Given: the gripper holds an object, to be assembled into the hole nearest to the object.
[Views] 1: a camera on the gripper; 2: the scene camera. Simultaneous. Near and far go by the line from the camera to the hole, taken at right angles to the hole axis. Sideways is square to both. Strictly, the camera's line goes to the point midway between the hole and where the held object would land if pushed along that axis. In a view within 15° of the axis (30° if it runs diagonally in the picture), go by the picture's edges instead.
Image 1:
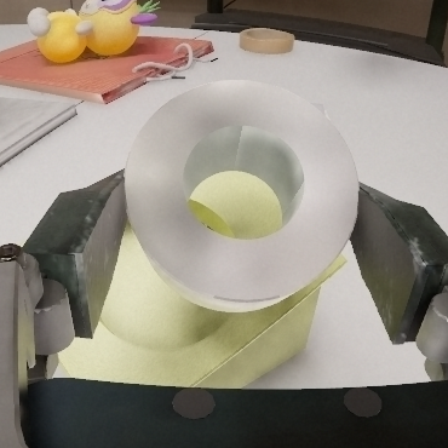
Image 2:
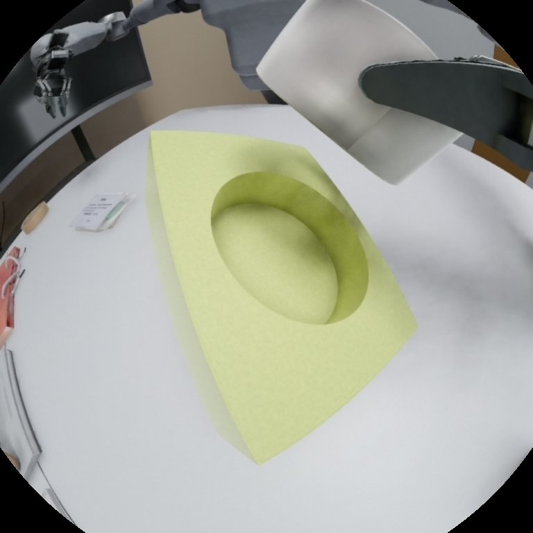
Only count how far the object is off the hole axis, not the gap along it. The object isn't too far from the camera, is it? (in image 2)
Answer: Yes, it is.
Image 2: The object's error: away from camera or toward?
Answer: Away from the camera.
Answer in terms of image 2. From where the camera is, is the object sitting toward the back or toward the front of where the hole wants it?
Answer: back
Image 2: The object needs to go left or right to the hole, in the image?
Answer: Right
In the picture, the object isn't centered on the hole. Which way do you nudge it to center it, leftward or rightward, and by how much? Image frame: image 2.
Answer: Rightward, 15.5 mm
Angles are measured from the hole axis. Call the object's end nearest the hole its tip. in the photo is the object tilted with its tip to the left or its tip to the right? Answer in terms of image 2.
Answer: left
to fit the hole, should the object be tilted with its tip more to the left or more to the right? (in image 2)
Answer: right
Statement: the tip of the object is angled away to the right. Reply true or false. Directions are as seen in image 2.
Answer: false
